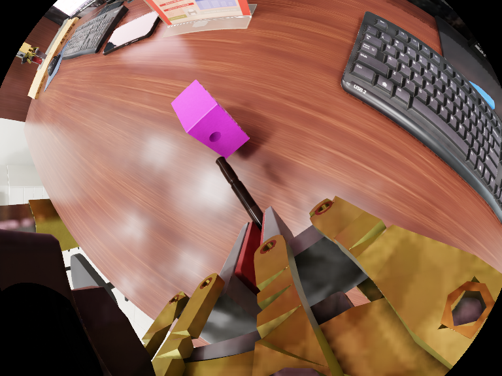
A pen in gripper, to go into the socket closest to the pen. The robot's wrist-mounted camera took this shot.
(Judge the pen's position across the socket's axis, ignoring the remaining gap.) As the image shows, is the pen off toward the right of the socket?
No
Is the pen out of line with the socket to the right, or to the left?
left
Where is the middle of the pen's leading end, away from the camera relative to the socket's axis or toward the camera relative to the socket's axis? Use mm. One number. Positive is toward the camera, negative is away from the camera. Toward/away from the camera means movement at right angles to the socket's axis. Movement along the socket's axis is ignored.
-5.5
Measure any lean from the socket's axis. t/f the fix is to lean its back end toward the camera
true
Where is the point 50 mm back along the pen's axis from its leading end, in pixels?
(256, 215)
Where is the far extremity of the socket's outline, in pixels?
(217, 140)
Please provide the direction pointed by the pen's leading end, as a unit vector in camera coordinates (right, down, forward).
[-0.55, -0.79, 0.27]
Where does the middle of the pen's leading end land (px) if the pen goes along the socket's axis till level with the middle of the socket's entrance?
(210, 145)
